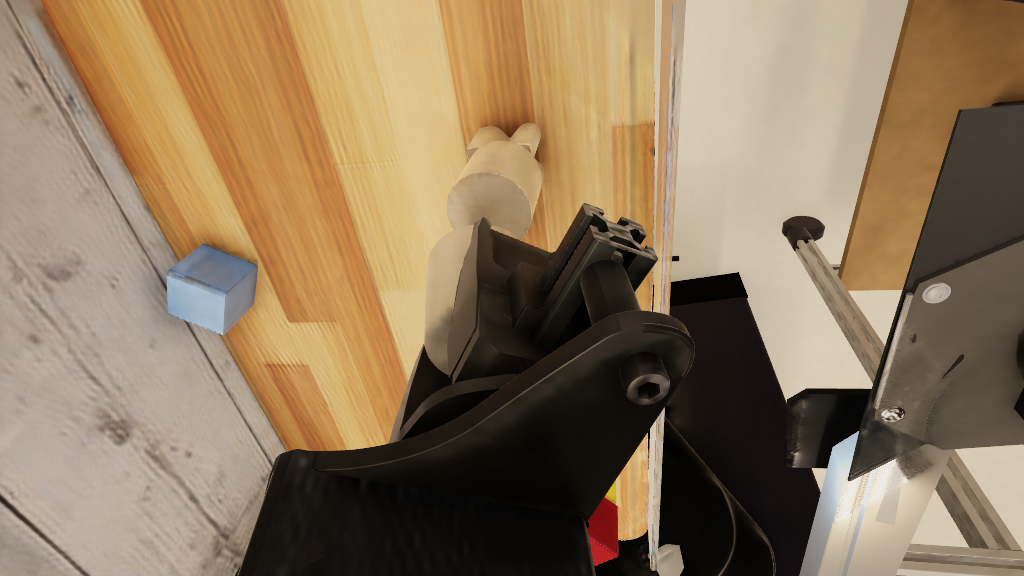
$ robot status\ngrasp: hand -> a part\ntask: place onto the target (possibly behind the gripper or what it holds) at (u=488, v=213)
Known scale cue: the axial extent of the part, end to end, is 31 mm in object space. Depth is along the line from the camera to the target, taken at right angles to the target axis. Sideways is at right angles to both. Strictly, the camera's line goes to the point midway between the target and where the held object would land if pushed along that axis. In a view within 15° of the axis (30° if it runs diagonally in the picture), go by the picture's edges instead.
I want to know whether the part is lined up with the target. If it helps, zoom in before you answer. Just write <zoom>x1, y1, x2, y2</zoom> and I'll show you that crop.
<zoom>370, 130, 590, 350</zoom>
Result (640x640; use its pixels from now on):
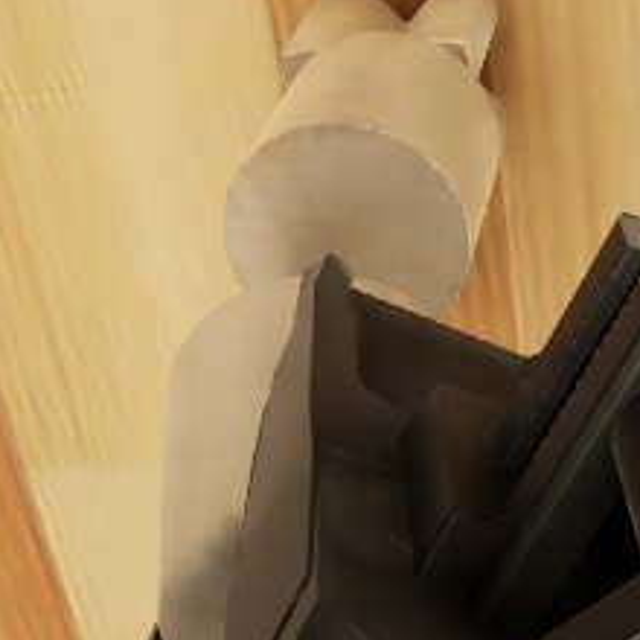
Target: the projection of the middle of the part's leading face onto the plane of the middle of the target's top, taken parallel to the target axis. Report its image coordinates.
(371, 255)
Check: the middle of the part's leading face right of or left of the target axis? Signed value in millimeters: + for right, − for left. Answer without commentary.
3.3
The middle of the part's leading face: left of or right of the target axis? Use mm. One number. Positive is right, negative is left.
3.3
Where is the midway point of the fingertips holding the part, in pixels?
(337, 489)
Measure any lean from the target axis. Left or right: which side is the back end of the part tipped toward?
Right
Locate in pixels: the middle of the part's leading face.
(316, 396)
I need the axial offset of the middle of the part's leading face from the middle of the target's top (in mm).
30.4 mm
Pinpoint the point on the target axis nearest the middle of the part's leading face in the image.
(284, 382)
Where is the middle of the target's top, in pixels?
(345, 242)
